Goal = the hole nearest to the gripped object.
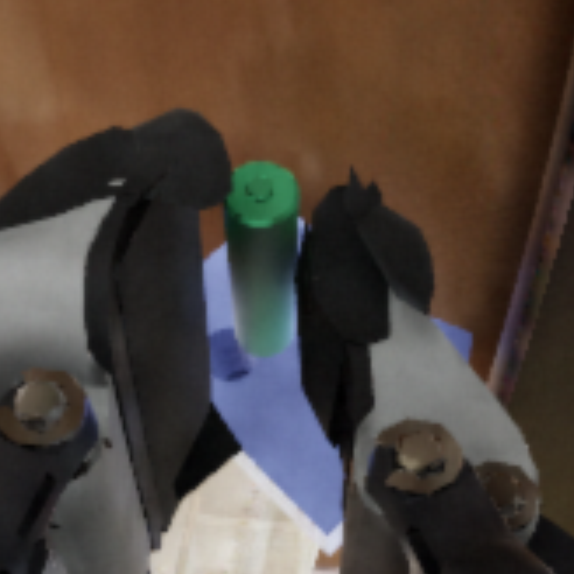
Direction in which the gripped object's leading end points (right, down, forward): [-0.02, 0.58, 0.82]
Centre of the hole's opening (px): [229, 354]

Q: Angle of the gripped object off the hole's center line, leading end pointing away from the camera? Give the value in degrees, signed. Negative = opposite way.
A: -3

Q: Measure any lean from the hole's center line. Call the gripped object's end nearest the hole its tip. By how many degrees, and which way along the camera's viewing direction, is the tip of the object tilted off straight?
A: 3° toward the camera

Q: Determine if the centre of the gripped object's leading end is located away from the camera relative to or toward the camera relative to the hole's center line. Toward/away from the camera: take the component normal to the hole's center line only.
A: Toward

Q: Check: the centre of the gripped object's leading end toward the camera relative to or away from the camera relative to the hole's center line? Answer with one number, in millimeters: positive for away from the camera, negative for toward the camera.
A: -4.4
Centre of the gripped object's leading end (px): [264, 331]

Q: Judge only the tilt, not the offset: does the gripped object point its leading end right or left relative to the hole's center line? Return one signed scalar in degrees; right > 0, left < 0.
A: -5

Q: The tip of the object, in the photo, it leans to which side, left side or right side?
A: left
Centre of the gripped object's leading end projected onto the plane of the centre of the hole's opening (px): [271, 364]
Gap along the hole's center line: 18.3 mm
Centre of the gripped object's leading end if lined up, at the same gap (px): [216, 320]

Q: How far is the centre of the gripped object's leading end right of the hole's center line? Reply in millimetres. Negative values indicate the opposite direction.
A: 7.3
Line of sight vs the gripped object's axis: 24°
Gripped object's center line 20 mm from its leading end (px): [262, 277]
